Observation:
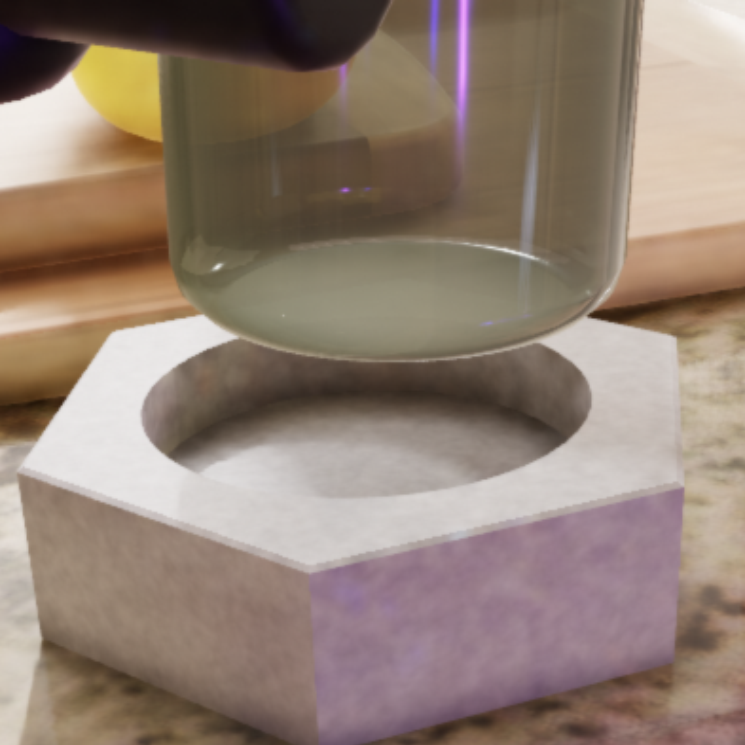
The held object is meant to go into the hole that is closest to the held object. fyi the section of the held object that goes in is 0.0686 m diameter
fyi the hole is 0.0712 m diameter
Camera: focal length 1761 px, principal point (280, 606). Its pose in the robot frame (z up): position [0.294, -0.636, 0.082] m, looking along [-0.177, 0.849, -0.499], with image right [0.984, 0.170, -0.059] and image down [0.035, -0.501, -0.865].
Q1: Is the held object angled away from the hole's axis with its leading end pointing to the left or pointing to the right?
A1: Left

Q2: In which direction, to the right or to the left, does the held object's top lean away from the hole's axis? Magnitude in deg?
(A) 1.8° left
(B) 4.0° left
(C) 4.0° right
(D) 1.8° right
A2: D

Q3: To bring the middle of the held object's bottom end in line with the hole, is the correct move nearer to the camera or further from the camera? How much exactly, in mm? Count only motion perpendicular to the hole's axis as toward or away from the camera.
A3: Further, 0.9 mm

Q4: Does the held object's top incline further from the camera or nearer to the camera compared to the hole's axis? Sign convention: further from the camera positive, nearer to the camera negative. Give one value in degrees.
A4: 1.1

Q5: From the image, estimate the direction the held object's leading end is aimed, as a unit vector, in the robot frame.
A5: [-0.03, -0.02, -1.00]

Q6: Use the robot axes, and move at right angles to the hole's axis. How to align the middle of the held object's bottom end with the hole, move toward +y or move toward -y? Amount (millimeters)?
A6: +y, 0.2 mm

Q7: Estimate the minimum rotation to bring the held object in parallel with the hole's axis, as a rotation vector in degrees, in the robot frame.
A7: [1, -2, 0]

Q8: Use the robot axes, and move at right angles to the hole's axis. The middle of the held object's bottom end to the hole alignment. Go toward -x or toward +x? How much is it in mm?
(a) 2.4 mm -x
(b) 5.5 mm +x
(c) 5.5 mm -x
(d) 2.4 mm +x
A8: c

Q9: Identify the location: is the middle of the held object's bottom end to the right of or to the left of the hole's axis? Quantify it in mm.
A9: Right, 5.4 mm

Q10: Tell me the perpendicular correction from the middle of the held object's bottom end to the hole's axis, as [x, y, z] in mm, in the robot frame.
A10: [-5.5, 0.2, 0.0]

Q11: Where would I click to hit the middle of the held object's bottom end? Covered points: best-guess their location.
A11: (395, 296)

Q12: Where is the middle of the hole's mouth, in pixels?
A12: (364, 397)

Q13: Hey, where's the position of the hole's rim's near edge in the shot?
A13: (365, 498)

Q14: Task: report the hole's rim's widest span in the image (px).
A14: 451 px

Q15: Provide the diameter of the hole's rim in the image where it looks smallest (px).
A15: 180 px

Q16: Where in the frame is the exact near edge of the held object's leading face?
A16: (400, 370)

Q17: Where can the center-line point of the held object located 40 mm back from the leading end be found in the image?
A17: (397, 27)

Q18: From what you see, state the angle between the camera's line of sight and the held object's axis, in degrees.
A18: 71.0°

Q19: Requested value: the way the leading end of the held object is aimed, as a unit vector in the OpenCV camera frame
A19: [0.03, 0.87, 0.48]

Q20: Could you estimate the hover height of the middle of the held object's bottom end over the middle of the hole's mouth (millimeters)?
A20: 16.9 mm

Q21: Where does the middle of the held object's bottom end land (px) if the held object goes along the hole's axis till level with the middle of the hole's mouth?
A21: (398, 398)

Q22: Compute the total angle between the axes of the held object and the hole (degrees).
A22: 2.1°
